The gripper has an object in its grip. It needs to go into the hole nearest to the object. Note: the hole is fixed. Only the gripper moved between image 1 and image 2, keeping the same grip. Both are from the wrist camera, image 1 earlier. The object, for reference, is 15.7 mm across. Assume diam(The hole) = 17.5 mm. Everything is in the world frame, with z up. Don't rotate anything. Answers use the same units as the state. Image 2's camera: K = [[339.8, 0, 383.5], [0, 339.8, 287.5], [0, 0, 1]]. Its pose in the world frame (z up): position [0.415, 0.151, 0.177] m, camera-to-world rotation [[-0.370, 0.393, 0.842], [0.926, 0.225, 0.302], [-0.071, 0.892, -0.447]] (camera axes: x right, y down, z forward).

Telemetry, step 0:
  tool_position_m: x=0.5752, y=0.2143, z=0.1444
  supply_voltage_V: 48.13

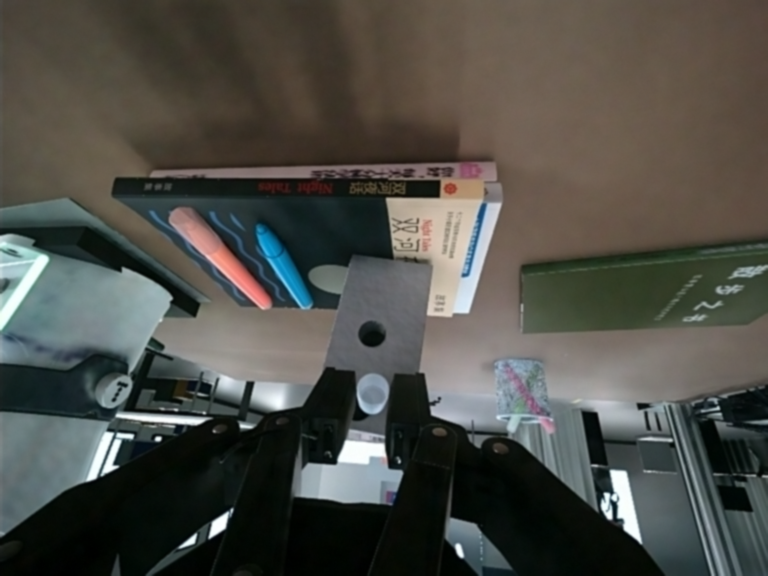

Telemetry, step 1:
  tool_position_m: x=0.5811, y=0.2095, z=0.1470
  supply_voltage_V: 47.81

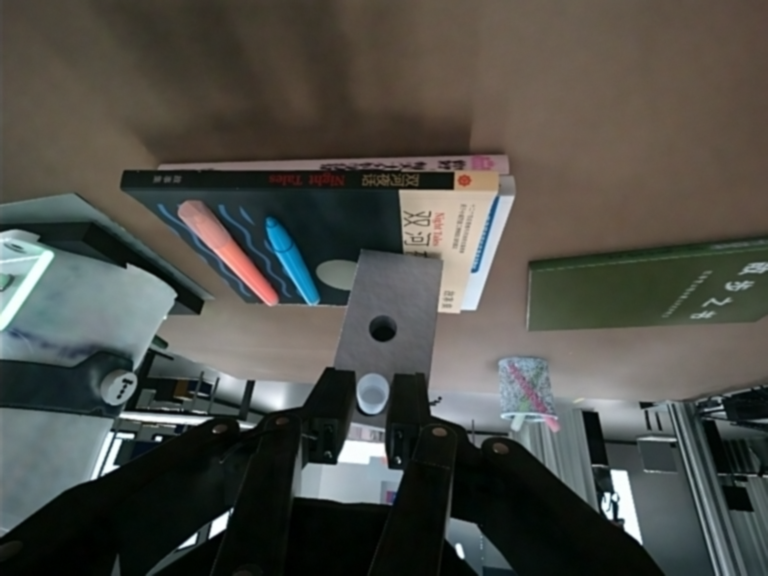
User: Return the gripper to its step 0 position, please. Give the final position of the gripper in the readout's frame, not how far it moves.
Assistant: x=0.5752, y=0.2143, z=0.1444
